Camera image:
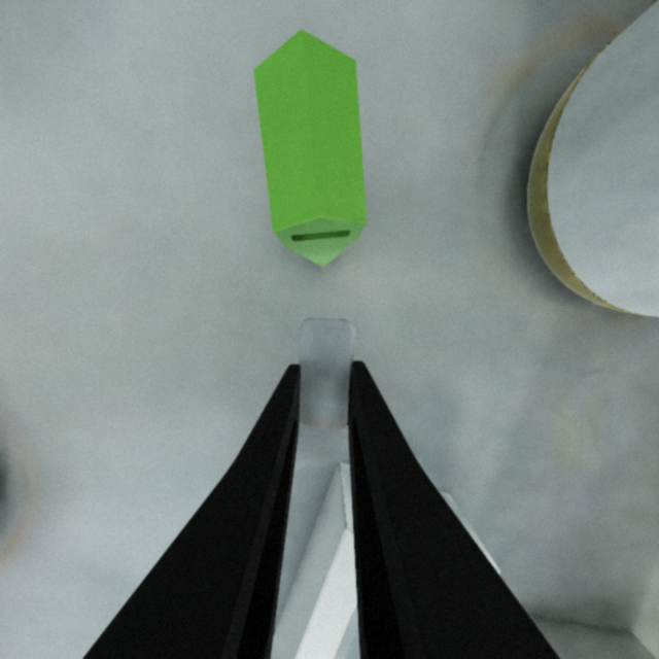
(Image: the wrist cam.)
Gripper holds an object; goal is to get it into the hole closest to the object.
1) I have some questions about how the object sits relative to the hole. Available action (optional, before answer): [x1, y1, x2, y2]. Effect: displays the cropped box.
[190, 210, 480, 500]
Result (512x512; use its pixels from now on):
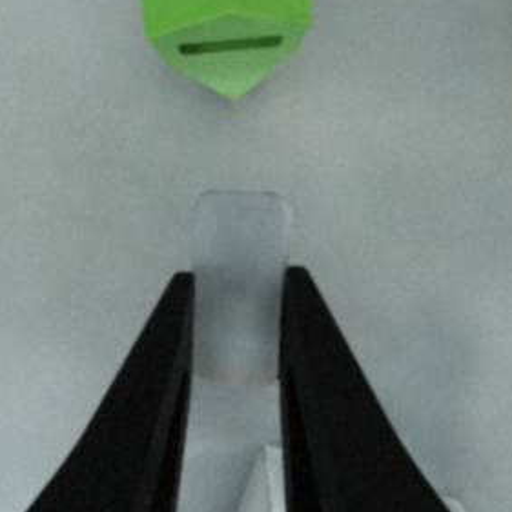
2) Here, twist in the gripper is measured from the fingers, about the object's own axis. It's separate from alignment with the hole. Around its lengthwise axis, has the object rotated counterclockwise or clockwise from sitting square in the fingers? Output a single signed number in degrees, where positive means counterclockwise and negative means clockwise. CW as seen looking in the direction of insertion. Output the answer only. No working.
17.9
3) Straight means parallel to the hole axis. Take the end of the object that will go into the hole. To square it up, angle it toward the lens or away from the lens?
Toward the lens
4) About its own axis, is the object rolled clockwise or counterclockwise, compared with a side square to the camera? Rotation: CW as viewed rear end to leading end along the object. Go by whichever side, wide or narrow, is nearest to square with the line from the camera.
counterclockwise
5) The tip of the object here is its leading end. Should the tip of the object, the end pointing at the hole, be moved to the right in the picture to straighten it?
No
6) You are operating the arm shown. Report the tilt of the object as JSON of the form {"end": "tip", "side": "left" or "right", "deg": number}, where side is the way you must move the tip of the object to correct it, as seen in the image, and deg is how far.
{"end": "tip", "side": "left", "deg": 7.7}
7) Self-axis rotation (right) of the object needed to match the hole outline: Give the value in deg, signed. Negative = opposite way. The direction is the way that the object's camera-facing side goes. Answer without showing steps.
17.5
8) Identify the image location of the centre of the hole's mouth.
(230, 45)
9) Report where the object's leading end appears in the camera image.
(243, 190)
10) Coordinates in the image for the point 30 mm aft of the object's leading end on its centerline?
(237, 348)
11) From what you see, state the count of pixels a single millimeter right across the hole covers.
5.6
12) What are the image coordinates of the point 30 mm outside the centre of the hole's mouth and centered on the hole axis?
(246, 212)
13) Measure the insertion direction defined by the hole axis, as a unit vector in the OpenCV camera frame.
[-0.09, -0.99, -0.12]
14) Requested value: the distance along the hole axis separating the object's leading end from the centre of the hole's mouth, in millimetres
25.9 mm
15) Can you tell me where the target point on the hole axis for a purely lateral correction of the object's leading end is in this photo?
(244, 190)
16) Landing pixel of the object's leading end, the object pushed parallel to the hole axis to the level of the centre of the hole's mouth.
(229, 45)
